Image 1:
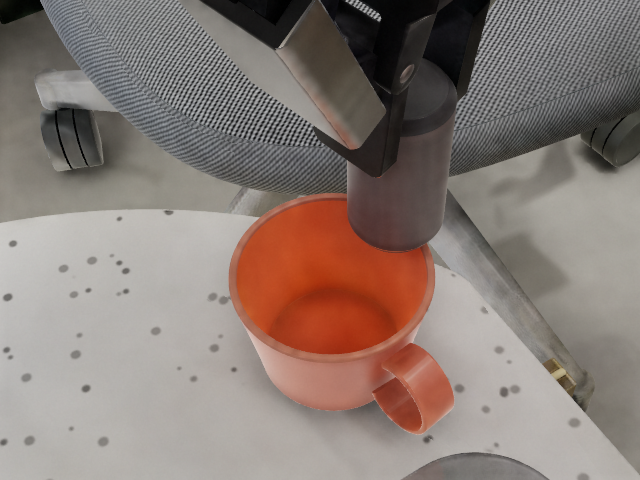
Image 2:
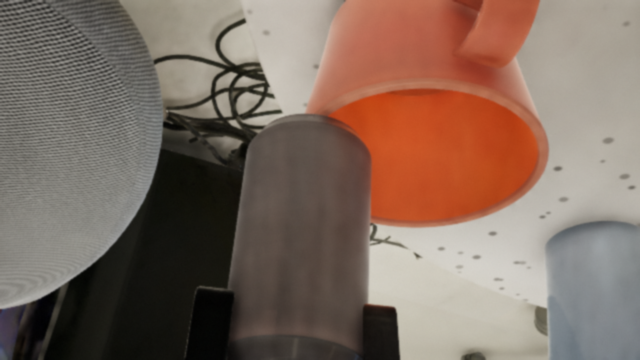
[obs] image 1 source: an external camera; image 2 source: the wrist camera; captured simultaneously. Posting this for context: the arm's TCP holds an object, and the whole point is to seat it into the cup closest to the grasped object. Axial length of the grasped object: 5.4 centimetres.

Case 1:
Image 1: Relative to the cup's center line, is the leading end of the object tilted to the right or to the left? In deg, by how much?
0.3° left
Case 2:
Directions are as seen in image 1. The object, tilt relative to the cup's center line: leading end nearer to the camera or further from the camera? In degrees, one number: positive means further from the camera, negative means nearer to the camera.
-0.1
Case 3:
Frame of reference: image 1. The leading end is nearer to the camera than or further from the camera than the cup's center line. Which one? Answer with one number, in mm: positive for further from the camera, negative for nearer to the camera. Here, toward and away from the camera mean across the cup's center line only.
18.3
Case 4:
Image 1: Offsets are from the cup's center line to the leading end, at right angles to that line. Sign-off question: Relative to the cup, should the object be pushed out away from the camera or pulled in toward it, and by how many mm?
In toward the camera, 18.3 mm
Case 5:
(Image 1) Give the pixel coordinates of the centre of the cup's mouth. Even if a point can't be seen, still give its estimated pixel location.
(331, 271)
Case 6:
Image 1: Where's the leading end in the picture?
(394, 220)
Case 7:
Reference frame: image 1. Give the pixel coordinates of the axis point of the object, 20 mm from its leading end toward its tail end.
(397, 175)
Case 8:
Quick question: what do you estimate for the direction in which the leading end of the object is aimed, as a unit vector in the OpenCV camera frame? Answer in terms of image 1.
[0.02, 0.61, 0.79]
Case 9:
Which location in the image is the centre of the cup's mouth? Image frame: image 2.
(418, 166)
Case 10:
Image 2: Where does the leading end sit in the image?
(310, 146)
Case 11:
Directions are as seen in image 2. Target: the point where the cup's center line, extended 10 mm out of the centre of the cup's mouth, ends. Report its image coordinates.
(419, 202)
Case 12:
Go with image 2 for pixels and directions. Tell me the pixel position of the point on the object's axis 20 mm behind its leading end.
(304, 223)
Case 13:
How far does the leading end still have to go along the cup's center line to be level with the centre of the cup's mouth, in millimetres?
0.1 mm
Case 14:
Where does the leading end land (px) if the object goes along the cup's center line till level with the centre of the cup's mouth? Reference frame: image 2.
(310, 145)
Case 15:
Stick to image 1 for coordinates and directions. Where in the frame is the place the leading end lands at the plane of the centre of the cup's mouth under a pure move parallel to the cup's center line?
(394, 220)
